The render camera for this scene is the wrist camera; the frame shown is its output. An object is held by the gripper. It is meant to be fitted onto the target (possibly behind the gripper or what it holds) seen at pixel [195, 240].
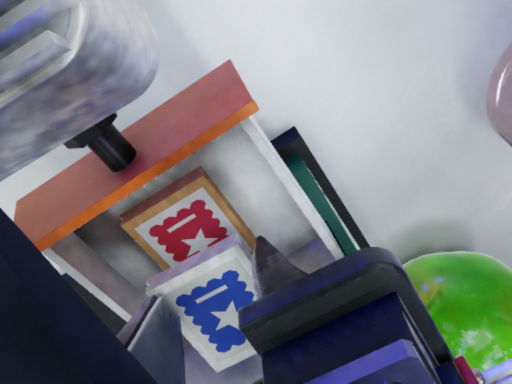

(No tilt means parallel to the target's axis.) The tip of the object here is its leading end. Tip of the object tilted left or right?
Right

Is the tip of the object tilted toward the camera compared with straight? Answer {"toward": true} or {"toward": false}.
{"toward": false}

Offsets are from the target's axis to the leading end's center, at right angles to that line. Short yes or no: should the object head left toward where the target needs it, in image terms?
Yes

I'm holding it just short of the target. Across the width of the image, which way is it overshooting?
To the right.

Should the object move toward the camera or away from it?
toward

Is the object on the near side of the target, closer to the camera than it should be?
No

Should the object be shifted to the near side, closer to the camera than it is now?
Yes
